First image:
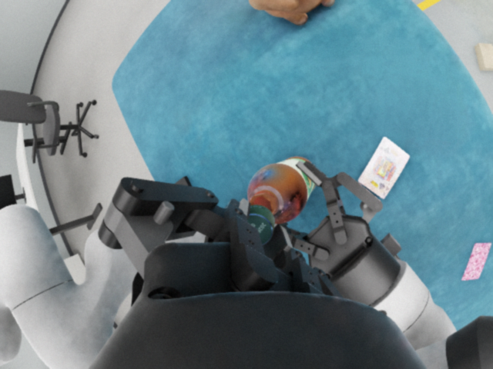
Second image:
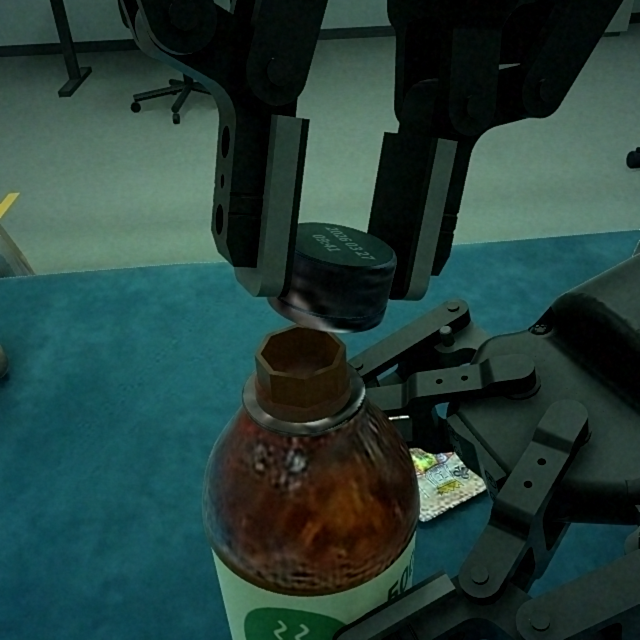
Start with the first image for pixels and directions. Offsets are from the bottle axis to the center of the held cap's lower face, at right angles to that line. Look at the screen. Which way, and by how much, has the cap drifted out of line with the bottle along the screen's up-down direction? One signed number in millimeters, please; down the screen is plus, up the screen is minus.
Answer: +7 mm

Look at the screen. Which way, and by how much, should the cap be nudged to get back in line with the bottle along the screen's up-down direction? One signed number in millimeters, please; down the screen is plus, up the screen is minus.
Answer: -7 mm

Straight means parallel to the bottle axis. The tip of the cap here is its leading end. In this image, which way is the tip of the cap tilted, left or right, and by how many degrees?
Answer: Left, 12 degrees

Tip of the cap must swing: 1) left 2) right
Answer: 2

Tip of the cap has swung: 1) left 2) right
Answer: 1

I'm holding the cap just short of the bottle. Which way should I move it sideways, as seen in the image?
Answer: Left.

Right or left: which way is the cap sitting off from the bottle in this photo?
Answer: right

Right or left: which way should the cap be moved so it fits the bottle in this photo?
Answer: left

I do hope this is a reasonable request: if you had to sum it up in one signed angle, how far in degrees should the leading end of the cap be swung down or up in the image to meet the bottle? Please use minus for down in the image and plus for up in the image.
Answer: -6°

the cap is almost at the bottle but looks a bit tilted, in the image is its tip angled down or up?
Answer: its tip is angled up.

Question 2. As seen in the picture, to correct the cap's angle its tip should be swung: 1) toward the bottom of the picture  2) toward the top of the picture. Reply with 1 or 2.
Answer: 1
